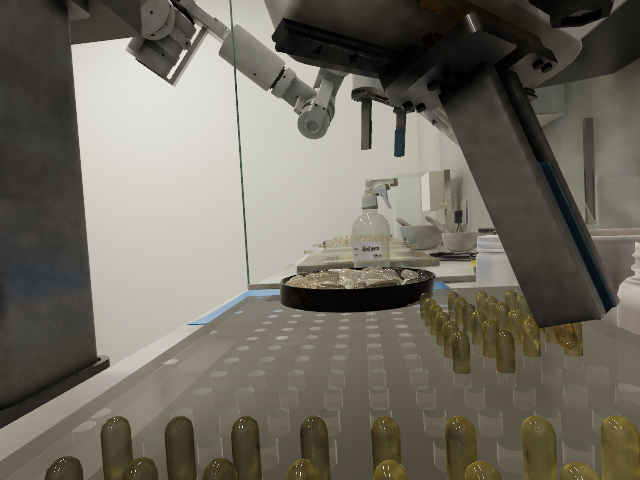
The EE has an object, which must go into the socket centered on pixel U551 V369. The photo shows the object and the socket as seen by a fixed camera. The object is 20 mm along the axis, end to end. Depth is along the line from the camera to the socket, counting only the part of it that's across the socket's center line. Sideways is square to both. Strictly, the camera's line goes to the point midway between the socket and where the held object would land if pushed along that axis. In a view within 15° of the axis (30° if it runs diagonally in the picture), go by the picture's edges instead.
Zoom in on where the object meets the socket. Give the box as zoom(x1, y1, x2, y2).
zoom(510, 300, 610, 400)
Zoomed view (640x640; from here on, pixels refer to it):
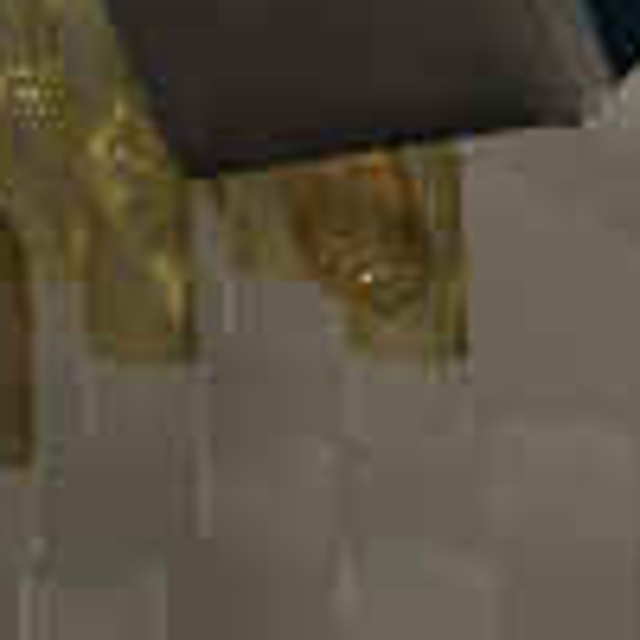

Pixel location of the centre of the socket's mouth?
[263, 444]

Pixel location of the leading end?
[385, 312]

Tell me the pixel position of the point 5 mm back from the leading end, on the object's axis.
[355, 220]

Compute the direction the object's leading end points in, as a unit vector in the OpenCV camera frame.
[0.23, 0.96, -0.14]

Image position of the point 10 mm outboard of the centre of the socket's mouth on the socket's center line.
[257, 267]

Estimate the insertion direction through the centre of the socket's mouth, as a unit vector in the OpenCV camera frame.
[0.06, 1.00, 0.04]

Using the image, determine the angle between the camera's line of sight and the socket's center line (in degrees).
70 degrees

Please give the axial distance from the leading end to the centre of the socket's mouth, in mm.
8.4 mm

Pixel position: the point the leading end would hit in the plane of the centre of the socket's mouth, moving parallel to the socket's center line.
[390, 465]

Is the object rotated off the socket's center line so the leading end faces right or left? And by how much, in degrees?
Right, 14 degrees

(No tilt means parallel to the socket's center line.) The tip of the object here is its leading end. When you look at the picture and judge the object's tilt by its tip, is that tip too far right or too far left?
The tip is too far right.

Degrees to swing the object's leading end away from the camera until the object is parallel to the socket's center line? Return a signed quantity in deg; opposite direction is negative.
4

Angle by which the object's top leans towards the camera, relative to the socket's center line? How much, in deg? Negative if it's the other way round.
-4
